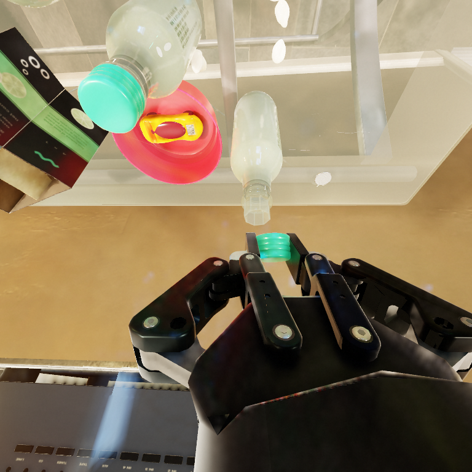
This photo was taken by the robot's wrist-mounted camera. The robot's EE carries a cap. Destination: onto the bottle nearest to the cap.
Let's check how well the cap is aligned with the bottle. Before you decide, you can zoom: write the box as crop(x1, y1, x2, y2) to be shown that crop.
crop(230, 170, 330, 270)
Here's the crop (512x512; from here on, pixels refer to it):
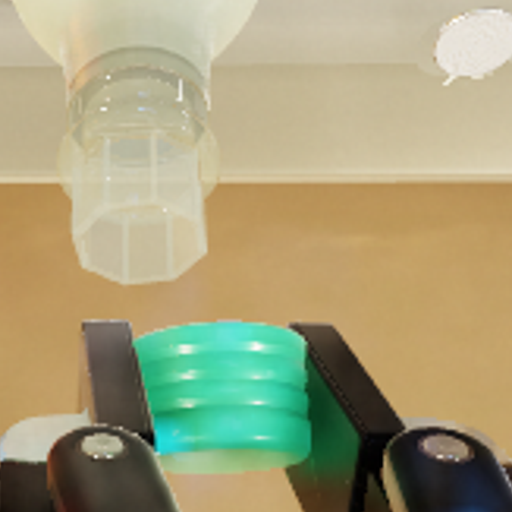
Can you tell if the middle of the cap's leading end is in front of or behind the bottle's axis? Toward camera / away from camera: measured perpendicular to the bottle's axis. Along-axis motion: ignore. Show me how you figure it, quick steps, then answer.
Leading end at (213, 344), bottle at (139, 243)
Gap along the axis ≈ 15.3 mm
Pushed straight on, it lands at (208, 260)
Its miss has a component of 20.7 px away from the viewer
Scale that way ≈ 4.26 px/mm
Offset = 20.7 / 4.26 = 4.9 mm
Answer: behind
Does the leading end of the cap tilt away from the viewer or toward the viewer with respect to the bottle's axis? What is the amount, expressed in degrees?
20 degrees toward
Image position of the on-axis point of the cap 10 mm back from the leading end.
(217, 413)
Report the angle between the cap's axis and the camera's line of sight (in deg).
76
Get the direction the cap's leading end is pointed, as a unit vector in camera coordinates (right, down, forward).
[-0.01, -0.97, 0.26]
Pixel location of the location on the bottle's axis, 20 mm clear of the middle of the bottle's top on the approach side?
(141, 354)
